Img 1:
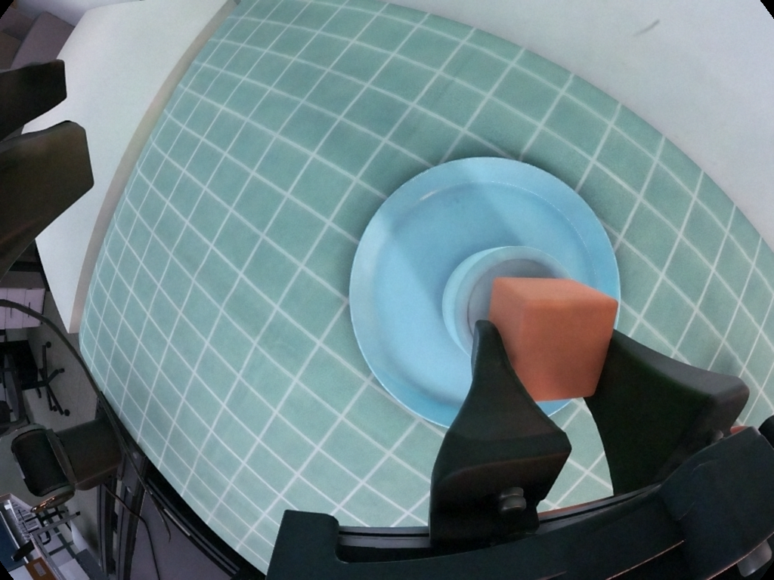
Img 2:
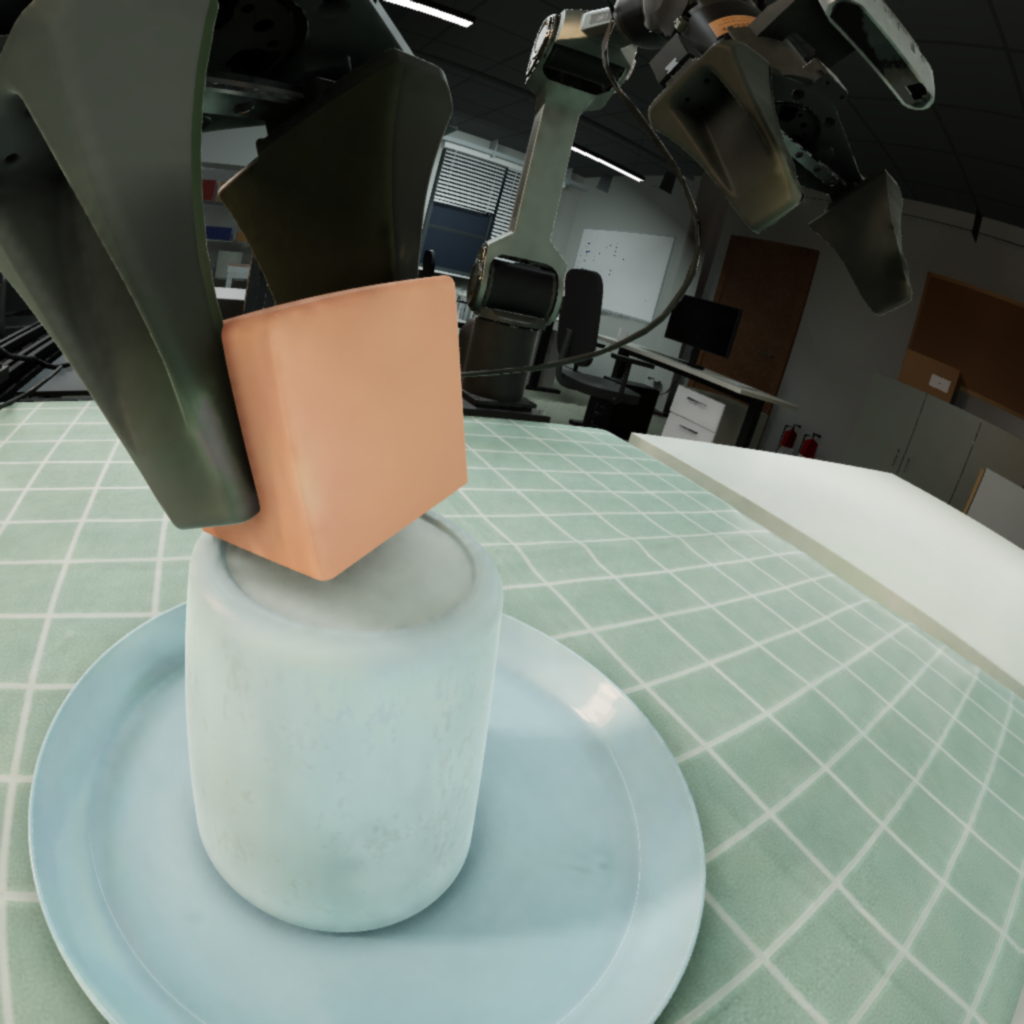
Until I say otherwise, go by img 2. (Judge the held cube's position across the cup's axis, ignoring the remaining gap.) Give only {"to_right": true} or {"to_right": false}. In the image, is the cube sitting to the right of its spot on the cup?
{"to_right": false}
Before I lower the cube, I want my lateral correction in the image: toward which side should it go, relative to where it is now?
The right.
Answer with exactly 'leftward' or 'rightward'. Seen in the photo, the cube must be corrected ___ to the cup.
rightward
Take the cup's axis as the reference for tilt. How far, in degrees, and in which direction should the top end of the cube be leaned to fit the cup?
17° to the right
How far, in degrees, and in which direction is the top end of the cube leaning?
17° to the left
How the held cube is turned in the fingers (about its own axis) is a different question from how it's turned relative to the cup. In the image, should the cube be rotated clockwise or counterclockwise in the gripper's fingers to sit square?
counterclockwise
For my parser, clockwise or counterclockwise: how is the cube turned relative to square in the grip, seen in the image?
clockwise
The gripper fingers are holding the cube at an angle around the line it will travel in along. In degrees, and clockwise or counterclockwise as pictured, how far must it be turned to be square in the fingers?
5 degrees, counterclockwise
